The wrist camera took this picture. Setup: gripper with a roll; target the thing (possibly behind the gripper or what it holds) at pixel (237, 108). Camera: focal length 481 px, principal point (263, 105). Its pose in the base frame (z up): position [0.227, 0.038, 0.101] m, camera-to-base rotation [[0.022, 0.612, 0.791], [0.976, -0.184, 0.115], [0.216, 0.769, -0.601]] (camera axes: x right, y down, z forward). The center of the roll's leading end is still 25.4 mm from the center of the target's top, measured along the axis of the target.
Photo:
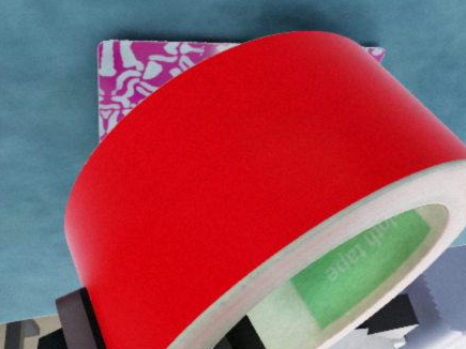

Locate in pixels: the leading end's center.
(241, 171)

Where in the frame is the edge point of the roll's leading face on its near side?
(210, 54)

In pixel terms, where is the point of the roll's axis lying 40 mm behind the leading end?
(317, 288)

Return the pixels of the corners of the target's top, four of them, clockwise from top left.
(97, 42), (387, 48), (328, 150), (100, 163)

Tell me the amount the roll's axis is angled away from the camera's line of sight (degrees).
61°

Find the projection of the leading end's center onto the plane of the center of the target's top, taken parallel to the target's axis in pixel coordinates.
(226, 105)

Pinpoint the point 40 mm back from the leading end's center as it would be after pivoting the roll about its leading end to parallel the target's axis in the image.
(271, 309)

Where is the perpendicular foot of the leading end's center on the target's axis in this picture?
(253, 173)

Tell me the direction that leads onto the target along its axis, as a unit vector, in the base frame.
[0.00, 0.00, -1.00]

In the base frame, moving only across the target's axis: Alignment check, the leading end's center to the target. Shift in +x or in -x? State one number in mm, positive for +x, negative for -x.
2.6

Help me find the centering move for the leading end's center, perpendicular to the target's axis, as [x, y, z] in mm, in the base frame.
[2.6, 3.6, 0.0]

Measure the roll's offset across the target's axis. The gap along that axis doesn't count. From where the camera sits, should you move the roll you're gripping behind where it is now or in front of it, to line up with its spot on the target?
Behind

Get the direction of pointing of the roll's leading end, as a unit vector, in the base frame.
[0.03, -0.31, -0.95]

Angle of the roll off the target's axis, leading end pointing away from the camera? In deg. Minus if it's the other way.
1

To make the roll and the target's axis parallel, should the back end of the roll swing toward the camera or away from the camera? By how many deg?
Away, 1°

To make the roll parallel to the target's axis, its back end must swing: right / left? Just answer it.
Left
